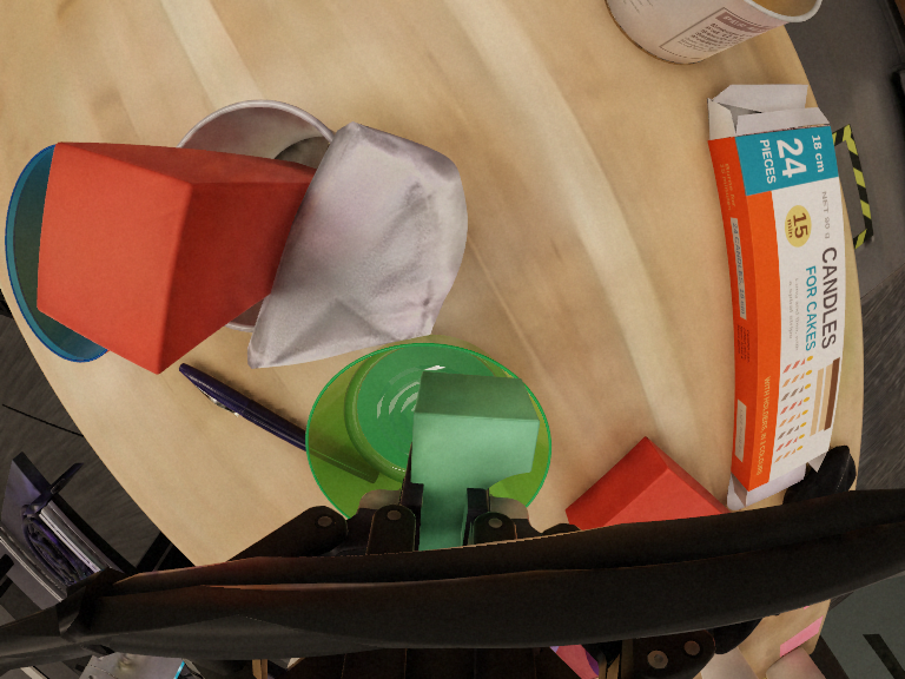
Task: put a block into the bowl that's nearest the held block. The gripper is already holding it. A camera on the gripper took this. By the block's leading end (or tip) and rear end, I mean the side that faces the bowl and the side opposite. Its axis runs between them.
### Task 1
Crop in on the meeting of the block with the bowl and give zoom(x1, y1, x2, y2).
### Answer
zoom(320, 120, 800, 600)
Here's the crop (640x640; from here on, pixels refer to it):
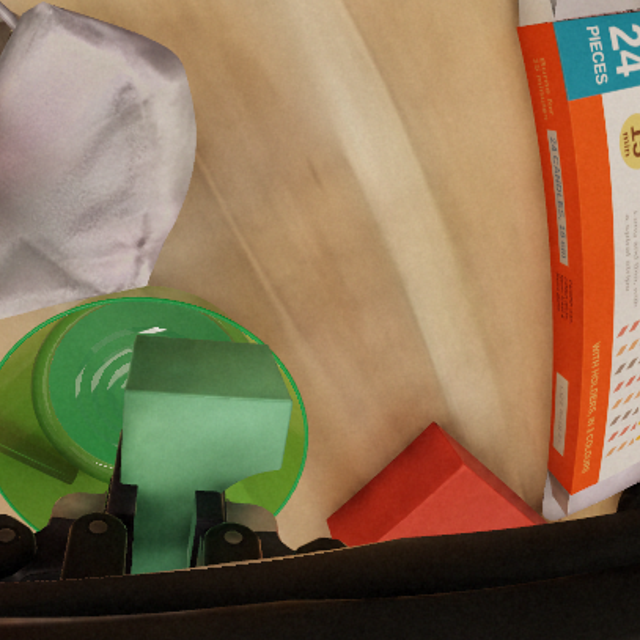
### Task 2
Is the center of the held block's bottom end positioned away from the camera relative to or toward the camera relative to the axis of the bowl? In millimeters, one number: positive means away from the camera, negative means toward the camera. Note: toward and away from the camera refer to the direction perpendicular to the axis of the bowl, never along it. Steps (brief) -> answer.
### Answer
Leading end at [191, 453], bowl at [142, 454]
Gap along the axis ≈ 25.0 mm
Pushed straight in, it lands at [189, 410]
Its miss has a component of 45.1 px toward the camera
Scale that way ≈ 2.38 px/mm
Offset = 45.1 / 2.38 = 18.9 mm
Answer: -18.9
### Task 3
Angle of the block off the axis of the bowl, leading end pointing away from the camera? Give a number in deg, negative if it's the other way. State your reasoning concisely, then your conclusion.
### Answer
If it were straight, the block would be seen about 36° from end-on
It's seen about 32° from end-on
Its rear end leans 36 - 32 = 4° toward the camera, so its leading end points away from the camera
Answer: 4
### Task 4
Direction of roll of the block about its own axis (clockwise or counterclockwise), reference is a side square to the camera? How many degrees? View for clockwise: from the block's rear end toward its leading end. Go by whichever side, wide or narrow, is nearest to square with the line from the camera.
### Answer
7 deg clockwise
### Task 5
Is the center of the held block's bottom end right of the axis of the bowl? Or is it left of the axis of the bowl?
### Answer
right
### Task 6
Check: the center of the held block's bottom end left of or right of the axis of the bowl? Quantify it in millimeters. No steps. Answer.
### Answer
16.0 mm right
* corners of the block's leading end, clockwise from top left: [135, 333], [269, 343], [237, 547], [125, 541]
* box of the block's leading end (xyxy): [125, 333, 269, 547]
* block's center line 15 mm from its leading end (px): [192, 481]
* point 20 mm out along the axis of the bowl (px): [139, 490]
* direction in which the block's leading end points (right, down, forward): [0.00, -0.27, 0.96]
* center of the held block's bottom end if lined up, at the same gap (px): [138, 499]
